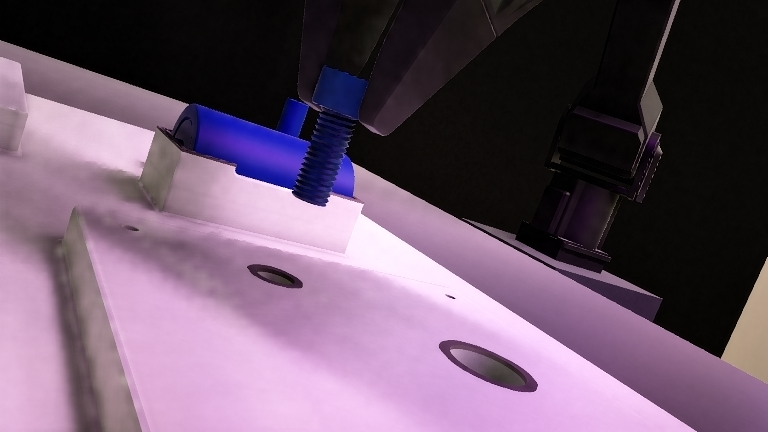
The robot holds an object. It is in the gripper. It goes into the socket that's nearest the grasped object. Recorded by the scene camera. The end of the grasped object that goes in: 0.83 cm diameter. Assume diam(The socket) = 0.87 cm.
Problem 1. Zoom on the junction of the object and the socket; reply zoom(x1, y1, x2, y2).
zoom(130, 80, 470, 420)
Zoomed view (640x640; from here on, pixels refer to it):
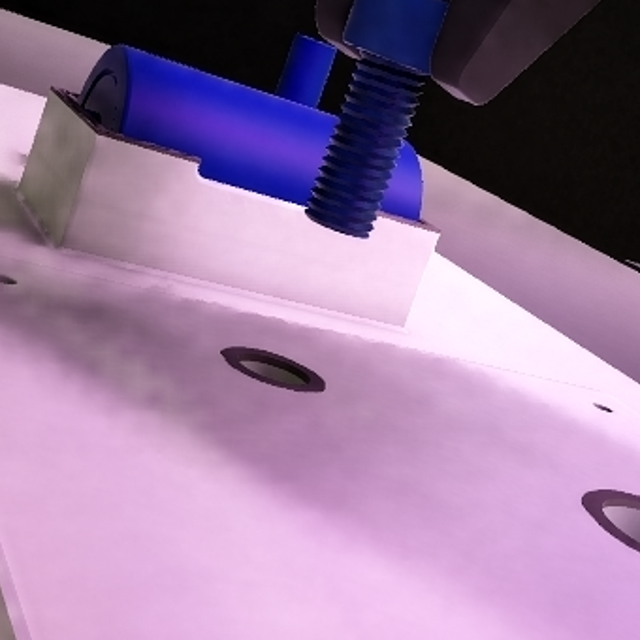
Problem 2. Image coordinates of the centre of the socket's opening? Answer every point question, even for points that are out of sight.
(274, 369)
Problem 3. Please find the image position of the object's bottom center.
(336, 225)
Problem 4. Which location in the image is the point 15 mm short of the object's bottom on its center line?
(380, 103)
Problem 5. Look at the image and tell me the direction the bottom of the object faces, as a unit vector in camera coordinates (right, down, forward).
[-0.35, 0.92, 0.16]
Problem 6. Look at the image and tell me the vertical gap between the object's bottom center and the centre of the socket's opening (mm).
18
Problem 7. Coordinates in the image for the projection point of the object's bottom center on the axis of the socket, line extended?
(326, 225)
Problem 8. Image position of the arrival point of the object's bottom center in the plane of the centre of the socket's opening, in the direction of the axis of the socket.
(285, 367)
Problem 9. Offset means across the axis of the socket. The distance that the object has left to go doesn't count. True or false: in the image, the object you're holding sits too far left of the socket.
False
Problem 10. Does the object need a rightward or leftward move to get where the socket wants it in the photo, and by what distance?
Leftward, 1 mm
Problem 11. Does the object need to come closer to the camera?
Yes.
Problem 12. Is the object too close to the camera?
No.
